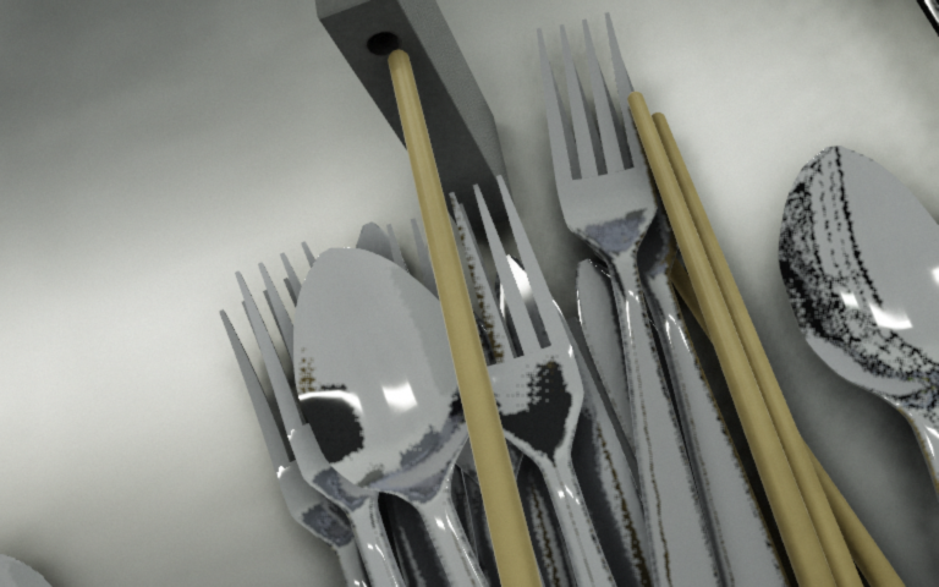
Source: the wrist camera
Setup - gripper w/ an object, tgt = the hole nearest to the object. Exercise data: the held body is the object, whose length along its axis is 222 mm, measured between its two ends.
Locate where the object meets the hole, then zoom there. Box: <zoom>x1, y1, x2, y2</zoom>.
<zoom>300, 0, 470, 170</zoom>
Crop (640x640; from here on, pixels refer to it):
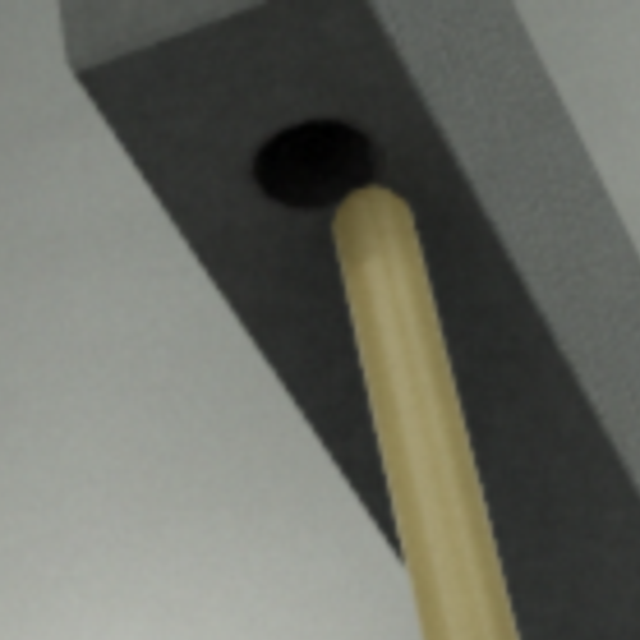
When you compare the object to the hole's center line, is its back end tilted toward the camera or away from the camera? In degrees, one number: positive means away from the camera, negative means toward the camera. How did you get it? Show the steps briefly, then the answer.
Leading end at (367, 201)
10 mm back along its center line: (407, 372)
If it were straight, that would be at (396, 358)
The difference has a component of 17.9 px away from the camera
At about 13.13 px/mm, that's 17.9 / 13.13 = 1.4 mm
Its back end leans asin(1.4 / 10) = 8° that way, so its leading end points toward the camera
Answer: 8
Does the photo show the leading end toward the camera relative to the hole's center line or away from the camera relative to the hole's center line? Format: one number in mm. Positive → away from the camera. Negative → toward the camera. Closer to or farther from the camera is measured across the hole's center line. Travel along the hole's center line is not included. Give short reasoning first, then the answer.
Leading end at (367, 201), hole at (315, 165)
Gap along the axis ≈ 1.5 mm
Pushed straight in, it lands at (363, 178)
Its miss has a component of 21.5 px away from the camera
Scale that way ≈ 13.8 px/mm
Offset = 21.5 / 13.8 = 1.6 mm
Answer: 1.6
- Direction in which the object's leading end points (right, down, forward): [-0.22, -0.92, 0.33]
